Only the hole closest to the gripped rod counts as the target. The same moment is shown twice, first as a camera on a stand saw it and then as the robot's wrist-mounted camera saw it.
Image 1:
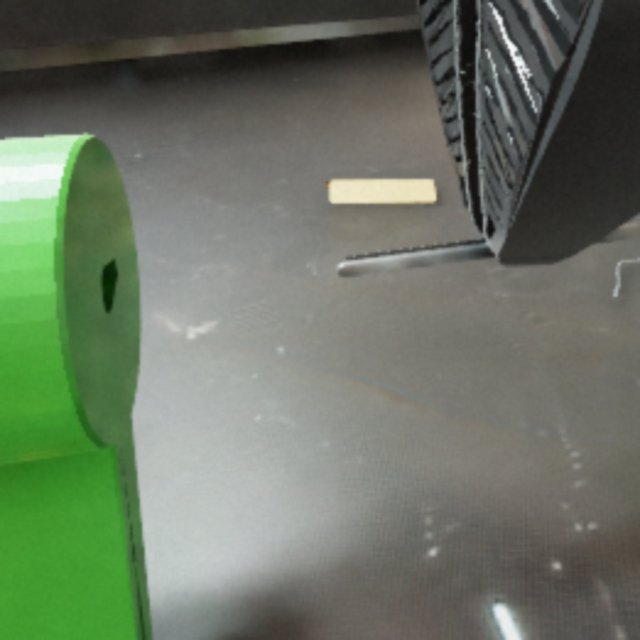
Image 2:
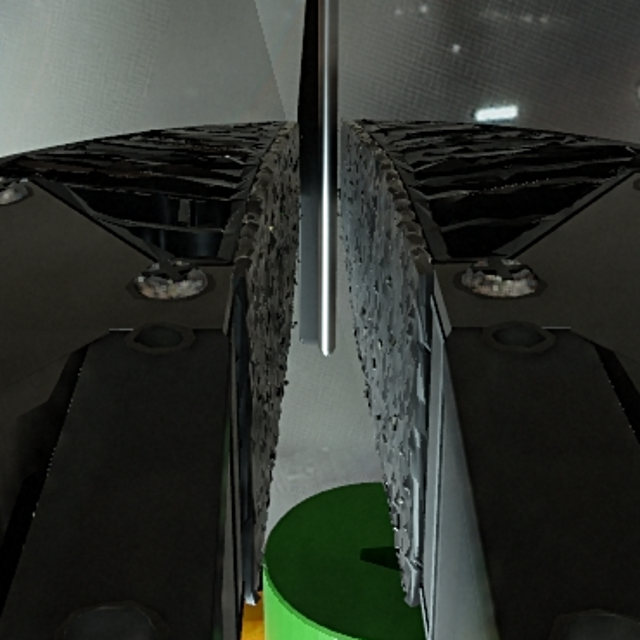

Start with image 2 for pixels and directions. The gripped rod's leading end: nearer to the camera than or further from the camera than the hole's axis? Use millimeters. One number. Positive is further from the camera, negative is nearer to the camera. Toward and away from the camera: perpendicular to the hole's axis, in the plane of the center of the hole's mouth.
7.2

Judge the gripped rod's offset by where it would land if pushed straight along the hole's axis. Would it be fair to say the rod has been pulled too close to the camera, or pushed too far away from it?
pushed

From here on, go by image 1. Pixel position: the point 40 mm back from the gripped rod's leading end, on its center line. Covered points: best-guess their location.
(592, 234)

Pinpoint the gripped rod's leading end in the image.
(336, 267)

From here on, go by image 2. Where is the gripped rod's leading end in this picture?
(317, 351)

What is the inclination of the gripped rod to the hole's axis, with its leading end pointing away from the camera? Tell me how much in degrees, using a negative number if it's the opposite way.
2

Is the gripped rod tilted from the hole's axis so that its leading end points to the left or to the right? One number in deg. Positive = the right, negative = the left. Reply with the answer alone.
-1

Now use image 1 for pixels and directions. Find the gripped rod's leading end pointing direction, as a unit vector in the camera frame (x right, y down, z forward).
[-0.98, 0.11, -0.17]

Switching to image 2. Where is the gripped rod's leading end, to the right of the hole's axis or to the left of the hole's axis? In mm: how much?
left, 10.2 mm

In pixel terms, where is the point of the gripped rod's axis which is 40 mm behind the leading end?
(318, 65)

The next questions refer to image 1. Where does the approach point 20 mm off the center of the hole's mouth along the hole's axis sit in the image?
(282, 268)

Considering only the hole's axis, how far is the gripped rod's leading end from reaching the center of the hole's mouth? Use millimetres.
28.1 mm

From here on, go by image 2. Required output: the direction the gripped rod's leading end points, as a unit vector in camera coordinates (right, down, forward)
[0.03, 0.90, 0.44]

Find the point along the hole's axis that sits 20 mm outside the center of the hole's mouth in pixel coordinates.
(393, 432)

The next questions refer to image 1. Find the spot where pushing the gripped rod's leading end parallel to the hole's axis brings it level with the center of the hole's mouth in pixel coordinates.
(132, 289)

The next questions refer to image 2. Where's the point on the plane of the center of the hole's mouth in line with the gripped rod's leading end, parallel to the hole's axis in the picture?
(318, 520)

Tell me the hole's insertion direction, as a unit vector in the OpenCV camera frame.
[0.04, 0.91, 0.40]

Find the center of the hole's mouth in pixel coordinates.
(389, 554)

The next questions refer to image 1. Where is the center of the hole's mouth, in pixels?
(110, 286)

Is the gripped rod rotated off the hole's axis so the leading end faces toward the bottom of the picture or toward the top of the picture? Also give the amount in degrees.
down, 1 degree

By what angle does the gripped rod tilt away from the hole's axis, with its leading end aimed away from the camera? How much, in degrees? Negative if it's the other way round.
1

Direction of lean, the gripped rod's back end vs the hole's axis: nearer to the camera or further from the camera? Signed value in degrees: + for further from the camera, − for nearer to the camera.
-1
